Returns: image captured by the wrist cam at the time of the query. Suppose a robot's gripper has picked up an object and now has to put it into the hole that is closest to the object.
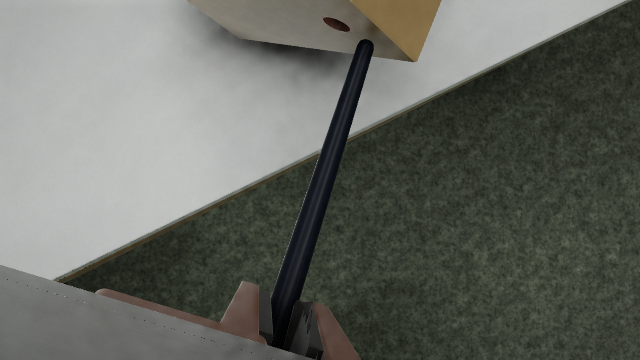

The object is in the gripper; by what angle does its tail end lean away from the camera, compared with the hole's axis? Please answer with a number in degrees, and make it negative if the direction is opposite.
1
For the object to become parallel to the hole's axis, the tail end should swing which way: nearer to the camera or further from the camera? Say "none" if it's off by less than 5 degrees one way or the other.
none
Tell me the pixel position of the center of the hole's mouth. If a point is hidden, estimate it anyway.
[336, 24]
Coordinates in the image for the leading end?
[367, 40]
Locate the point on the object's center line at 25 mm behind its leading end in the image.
[337, 134]
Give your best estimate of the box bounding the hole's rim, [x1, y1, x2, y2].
[323, 17, 350, 31]
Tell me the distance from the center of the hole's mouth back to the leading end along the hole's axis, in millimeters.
0.8
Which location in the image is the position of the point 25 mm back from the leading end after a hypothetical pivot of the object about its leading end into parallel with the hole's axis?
[330, 131]
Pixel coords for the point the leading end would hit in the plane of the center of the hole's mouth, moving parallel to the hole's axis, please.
[369, 37]
